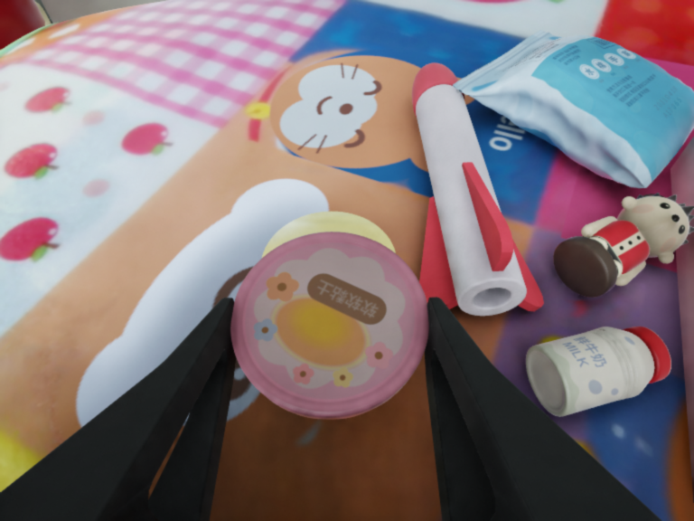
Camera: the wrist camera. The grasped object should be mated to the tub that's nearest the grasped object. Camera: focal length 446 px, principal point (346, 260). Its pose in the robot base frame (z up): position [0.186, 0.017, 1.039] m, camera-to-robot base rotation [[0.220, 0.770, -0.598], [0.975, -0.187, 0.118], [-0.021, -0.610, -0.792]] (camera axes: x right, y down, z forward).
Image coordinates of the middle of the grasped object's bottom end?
(331, 323)
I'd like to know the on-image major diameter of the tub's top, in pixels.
136 px
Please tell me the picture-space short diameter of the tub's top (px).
107 px
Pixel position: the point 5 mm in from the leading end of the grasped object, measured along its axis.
(330, 317)
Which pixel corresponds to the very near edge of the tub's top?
(334, 320)
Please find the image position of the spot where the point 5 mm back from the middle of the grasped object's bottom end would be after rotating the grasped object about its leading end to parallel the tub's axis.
(330, 315)
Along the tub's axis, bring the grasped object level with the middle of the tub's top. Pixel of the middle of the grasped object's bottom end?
(333, 345)
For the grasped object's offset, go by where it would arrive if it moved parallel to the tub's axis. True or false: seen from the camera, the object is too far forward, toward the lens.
True
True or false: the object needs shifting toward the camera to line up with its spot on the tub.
False
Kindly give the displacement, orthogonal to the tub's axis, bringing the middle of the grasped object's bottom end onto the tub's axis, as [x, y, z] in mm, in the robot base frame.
[-35.1, 5.5, 0.0]
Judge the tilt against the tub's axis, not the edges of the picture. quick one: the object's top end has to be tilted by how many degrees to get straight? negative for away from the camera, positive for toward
-7°
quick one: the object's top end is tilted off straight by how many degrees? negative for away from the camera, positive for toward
+7°
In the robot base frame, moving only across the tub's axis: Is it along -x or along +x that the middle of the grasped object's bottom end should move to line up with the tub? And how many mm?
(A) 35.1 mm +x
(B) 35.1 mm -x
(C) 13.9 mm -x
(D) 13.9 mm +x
B
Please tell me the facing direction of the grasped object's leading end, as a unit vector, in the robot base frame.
[-0.12, 0.01, -0.99]
